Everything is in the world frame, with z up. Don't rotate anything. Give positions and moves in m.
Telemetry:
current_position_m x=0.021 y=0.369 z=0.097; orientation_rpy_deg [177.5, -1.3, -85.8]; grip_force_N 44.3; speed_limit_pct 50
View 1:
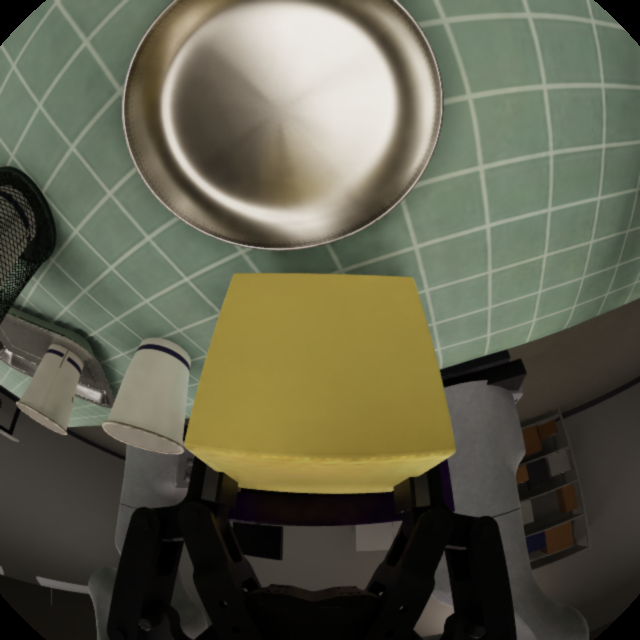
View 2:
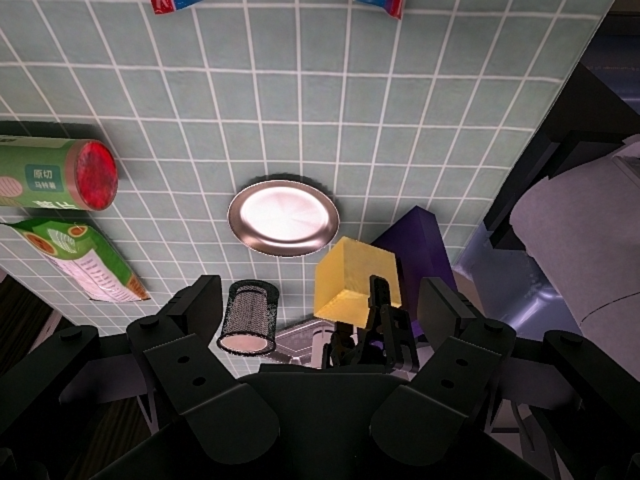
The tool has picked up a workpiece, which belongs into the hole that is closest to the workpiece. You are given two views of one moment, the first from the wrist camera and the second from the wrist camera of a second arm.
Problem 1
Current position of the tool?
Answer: x=0.021 y=0.369 z=0.097
